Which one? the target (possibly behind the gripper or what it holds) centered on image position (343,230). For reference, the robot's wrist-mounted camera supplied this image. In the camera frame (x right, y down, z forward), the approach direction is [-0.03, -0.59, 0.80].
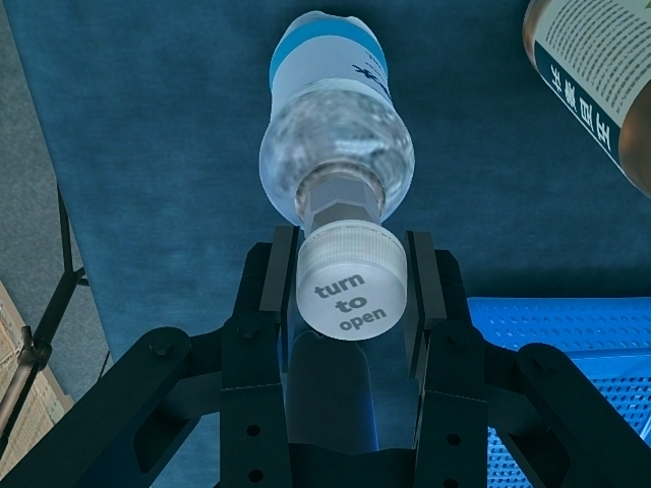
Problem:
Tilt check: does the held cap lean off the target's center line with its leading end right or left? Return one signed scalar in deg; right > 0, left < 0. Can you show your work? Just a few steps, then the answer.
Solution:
Leading end at (351, 263)
10 mm back along its center line: (351, 286)
If it were straight, that would be at (354, 286)
The difference has a component of 2.7 px left
At about 3.69 px/mm, that's 2.7 / 3.69 = 0.7 mm
Its tail end leans asin(0.7 / 10) = 4° that way, so its leading end points right
Answer: 4
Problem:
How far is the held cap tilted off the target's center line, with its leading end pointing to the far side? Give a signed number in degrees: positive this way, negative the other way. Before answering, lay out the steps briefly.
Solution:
If it were straight, the held cap would be seen about 39° from end-on
It's seen about 39° from end-on
Its tail end leans 39 - 39 = 0°
Answer: 0
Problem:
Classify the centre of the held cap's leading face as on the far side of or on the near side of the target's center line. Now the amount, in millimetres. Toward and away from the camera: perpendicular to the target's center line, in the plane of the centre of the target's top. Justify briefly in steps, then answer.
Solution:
Leading end at (351, 263), target at (343, 230)
Gap along the axis ≈ 28.4 mm
Pushed straight on, it lands at (345, 209)
Its miss has a component of 20.8 px to the near side
Scale that way ≈ 2.53 px/mm
Offset = 20.8 / 2.53 = 8.2 mm
Answer: Near side, 8.2 mm
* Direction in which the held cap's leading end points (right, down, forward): [0.04, -0.60, 0.80]
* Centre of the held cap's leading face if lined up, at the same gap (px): (348, 286)
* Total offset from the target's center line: 8.4 mm
